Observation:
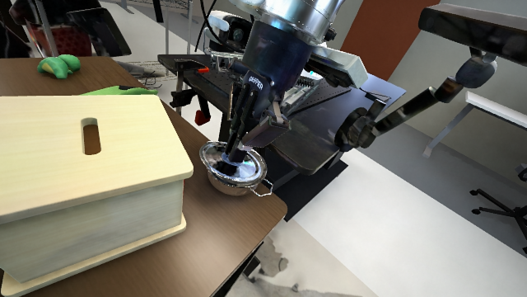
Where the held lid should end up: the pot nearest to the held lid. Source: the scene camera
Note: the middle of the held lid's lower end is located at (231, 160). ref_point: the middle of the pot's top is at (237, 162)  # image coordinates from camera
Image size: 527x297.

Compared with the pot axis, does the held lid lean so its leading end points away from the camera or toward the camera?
toward
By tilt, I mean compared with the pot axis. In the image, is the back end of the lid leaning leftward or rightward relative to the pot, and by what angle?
Rightward, 7.9°
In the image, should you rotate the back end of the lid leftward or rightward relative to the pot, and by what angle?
Leftward, 7.9°
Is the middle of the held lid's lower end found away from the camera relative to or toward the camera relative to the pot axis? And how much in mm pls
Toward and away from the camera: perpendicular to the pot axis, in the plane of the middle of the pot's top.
Can't tell exactly from this view: somewhere between 22.0 mm toward and 11.0 mm toward. A closer look or another angle would help.
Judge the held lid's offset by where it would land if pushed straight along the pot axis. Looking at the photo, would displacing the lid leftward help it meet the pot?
No
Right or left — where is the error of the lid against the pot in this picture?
Left
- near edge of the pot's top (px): (231, 186)
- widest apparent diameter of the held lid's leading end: 65 px
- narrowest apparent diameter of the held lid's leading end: 34 px
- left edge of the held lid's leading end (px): (200, 148)
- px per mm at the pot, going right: 0.6
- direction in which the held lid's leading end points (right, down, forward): [-0.41, 0.82, 0.41]
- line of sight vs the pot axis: 47.2 degrees
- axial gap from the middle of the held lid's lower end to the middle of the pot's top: 14.8 mm
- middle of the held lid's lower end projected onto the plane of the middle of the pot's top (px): (229, 167)
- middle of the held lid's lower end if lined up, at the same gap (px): (239, 156)
